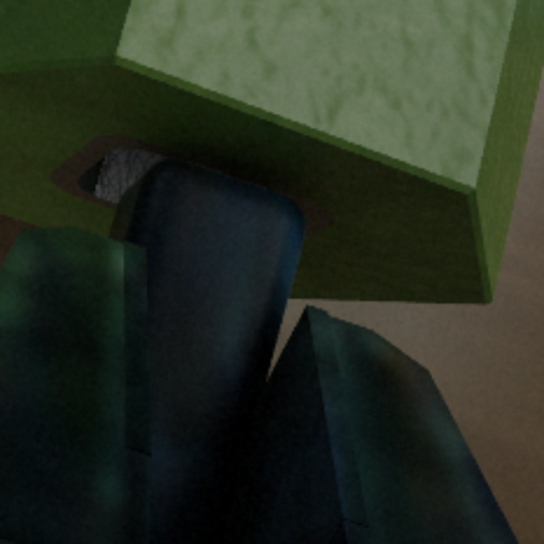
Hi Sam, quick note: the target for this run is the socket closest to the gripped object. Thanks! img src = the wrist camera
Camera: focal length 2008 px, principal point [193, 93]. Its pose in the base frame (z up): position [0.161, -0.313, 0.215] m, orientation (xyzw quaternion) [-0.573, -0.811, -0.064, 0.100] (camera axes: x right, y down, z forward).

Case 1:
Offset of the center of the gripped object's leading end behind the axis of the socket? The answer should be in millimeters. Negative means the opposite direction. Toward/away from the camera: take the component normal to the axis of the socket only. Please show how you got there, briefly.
Leading end at [217, 189], socket at [188, 198]
Gap along the axis ≈ 2.2 mm
Pushed straight in, it lands at [223, 167]
Its miss has a component of 39.6 px toward the viewer
Scale that way ≈ 3.11 px/mm
Offset = 39.6 / 3.11 = 12.7 mm
Answer: -12.7

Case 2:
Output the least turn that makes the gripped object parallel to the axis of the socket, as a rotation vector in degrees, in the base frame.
[0, 0, 1]

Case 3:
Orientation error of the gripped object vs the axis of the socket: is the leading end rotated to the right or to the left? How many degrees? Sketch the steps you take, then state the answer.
Leading end at [217, 189]
20 mm back along its center line: [158, 398]
If it were straight, that would be at [161, 399]
The difference has a component of 2.8 px to the left
At about 11.35 px/mm, that's 2.8 / 11.35 = 0.2 mm
Its tail end leans asin(0.2 / 20) = 1° that way, so its leading end points to the right
Answer: 1 degree right

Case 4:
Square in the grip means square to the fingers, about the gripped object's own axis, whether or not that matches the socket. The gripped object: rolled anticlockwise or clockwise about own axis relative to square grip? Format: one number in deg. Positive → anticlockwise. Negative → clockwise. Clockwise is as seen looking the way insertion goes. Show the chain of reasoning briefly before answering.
Across its leading end, its midline runs from [142, 163] to [291, 215]
Square in the fingers, that would run from [143, 163] to [291, 215]
So it's rolled about 1° anticlockwise
Answer: 1

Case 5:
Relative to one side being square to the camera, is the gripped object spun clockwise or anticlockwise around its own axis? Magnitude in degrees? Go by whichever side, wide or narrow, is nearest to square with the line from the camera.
11 degrees clockwise

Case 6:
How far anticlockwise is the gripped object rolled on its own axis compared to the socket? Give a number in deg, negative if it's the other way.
4

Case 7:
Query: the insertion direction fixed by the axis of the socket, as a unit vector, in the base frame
[-0.97, 0.00, -0.26]

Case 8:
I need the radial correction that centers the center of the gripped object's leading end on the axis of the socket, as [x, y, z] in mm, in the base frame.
[3.3, 0.8, -12.5]
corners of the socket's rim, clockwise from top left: [67, 186], [123, 141], [318, 211], [245, 249]
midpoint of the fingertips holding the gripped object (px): [176, 362]
